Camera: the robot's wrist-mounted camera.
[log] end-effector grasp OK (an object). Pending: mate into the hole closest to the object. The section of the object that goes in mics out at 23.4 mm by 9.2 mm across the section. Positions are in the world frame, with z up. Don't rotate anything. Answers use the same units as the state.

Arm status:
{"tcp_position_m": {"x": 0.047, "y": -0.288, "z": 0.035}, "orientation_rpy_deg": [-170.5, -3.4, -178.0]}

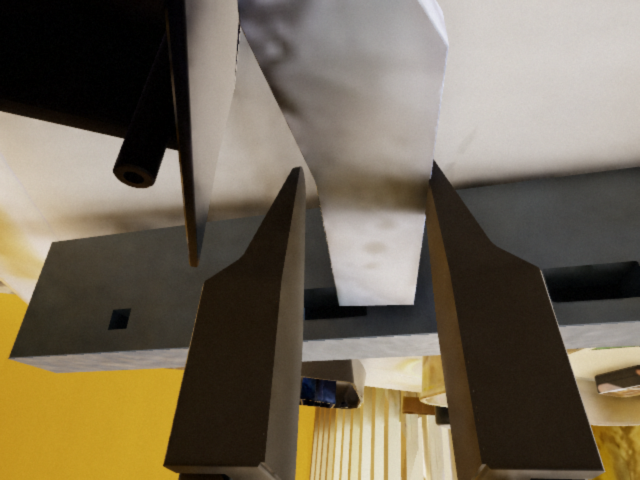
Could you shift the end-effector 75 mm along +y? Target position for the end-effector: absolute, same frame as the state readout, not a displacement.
{"x": 0.047, "y": -0.213, "z": 0.035}
